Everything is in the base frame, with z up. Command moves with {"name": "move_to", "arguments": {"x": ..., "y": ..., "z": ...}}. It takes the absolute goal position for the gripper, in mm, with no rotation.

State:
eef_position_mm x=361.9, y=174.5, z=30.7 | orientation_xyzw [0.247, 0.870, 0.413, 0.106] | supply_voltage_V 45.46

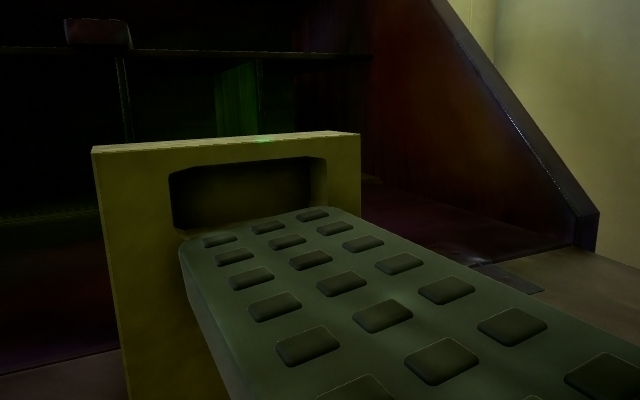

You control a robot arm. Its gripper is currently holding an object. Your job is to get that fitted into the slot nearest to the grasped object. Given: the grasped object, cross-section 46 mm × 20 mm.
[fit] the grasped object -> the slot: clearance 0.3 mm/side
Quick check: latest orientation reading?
[0.247, 0.870, 0.413, 0.106]
